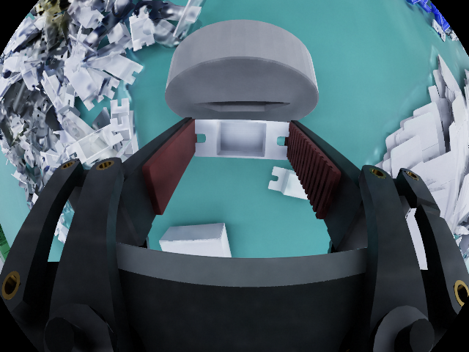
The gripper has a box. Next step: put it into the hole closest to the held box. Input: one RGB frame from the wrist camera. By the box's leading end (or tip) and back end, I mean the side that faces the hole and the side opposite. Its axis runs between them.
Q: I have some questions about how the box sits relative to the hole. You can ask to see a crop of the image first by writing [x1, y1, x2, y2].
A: [170, 50, 330, 210]
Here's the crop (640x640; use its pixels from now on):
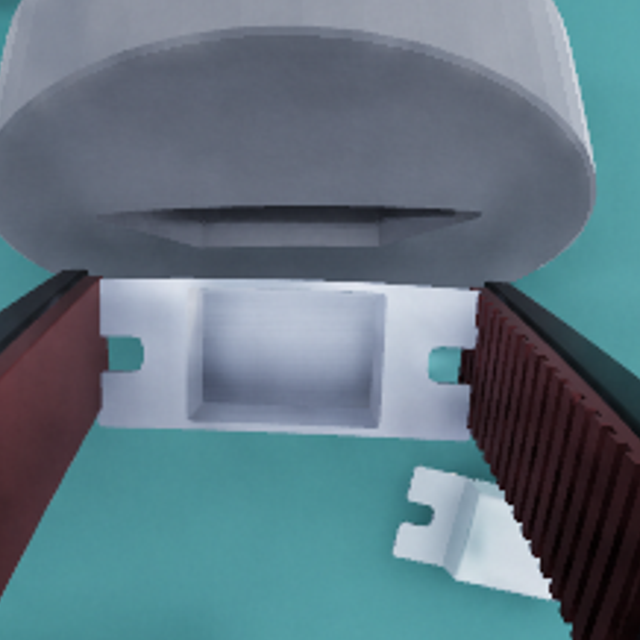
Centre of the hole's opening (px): (287, 227)
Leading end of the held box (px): (288, 277)
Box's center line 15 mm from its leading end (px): (286, 365)
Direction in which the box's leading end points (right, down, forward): [0.02, -0.93, -0.37]
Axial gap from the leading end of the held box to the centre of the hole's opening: 8.5 mm
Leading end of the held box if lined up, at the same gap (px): (287, 273)
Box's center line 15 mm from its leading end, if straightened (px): (287, 364)
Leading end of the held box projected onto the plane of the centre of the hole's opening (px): (288, 231)

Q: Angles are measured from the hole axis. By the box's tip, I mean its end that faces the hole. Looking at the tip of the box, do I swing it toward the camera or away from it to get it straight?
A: Away

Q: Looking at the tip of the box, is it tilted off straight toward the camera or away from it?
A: Toward

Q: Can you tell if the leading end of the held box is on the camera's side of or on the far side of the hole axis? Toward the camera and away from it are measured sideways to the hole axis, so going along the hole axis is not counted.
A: Far side

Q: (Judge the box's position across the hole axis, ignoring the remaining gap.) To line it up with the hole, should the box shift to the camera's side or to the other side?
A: the camera's side
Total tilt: 25 degrees
